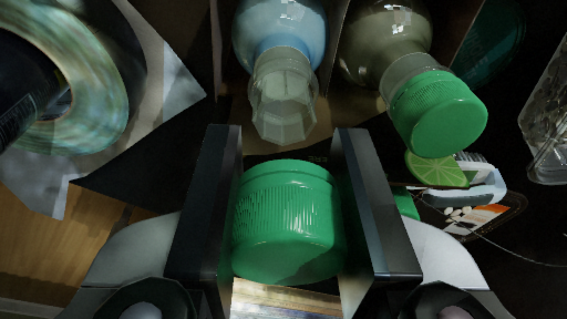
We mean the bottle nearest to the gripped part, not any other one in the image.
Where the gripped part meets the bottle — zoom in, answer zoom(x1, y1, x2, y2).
zoom(140, 19, 440, 319)
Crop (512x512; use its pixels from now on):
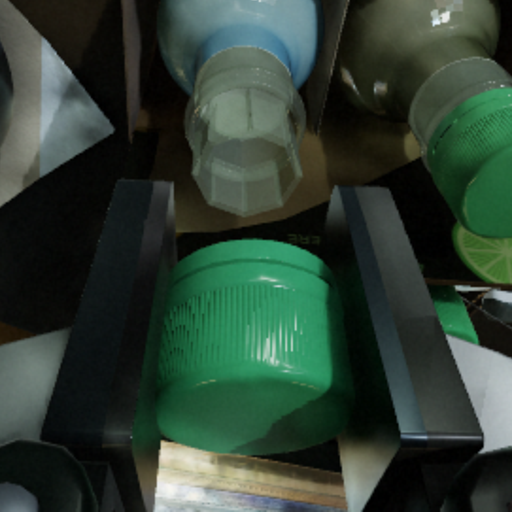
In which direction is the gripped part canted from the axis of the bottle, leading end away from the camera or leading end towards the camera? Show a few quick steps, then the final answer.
Leading end at (249, 296)
10 mm back along its center line: (251, 359)
If it were straight, that would be at (252, 356)
The difference has a component of 2.6 px away from the camera
At about 4.17 px/mm, that's 2.6 / 4.17 = 0.6 mm
Its tail end leans asin(0.6 / 10) = 3° that way, so its leading end points towards the camera
=> towards
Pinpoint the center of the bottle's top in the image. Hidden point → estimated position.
(247, 175)
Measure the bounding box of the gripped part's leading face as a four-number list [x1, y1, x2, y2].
[162, 238, 337, 340]
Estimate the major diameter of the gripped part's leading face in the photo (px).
175 px
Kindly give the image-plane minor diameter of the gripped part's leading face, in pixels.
102 px
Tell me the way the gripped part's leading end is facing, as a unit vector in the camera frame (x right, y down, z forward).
[-0.01, -0.74, 0.67]
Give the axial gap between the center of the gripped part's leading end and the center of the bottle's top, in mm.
28.7 mm
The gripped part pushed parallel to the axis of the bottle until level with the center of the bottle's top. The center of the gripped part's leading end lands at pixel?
(244, 176)
